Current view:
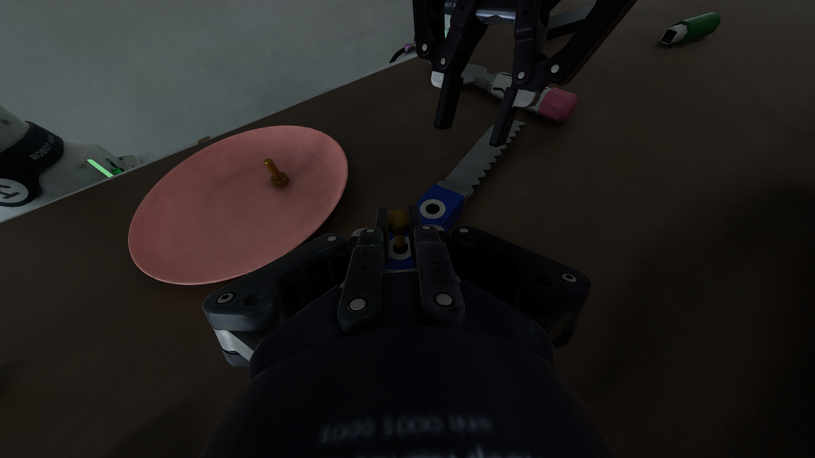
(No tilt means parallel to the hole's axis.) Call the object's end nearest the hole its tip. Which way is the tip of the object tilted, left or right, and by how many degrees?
Left, 5 degrees
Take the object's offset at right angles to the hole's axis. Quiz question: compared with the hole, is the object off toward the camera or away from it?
Away from it
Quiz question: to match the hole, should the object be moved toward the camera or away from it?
Toward it
